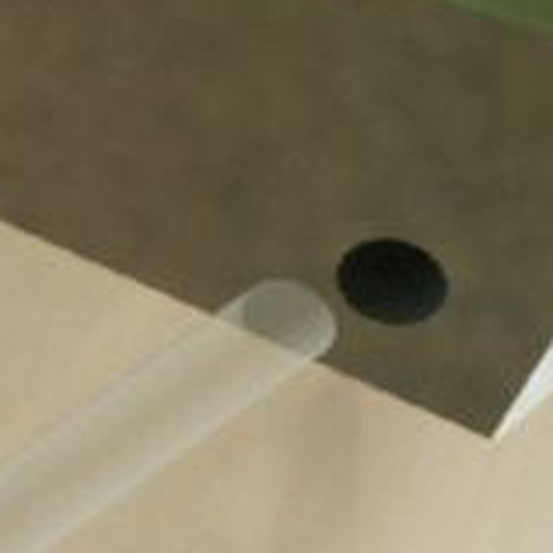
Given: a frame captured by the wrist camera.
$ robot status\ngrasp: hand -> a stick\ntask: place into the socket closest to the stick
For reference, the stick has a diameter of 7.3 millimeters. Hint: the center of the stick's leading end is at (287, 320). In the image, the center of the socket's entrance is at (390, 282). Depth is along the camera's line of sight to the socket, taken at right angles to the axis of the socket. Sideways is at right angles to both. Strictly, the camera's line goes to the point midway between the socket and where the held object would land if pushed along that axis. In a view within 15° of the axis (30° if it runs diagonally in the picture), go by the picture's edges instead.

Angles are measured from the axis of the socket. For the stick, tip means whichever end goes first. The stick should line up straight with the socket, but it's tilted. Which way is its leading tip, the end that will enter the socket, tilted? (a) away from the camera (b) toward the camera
b
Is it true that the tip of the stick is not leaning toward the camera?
No
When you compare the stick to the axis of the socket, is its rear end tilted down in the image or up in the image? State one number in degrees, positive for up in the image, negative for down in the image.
+3
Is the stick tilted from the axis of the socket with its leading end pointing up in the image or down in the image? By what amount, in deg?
Down, 3 degrees
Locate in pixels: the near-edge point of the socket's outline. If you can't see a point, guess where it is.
(428, 252)
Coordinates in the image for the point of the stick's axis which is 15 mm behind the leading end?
(159, 410)
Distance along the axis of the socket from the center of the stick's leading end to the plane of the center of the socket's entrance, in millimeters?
11 mm
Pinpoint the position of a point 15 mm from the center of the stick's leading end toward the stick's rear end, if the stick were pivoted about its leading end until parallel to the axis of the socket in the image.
(172, 412)
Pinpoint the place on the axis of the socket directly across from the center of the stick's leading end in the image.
(311, 347)
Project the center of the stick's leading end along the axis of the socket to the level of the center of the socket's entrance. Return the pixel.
(366, 256)
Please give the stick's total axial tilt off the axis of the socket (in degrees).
4 degrees
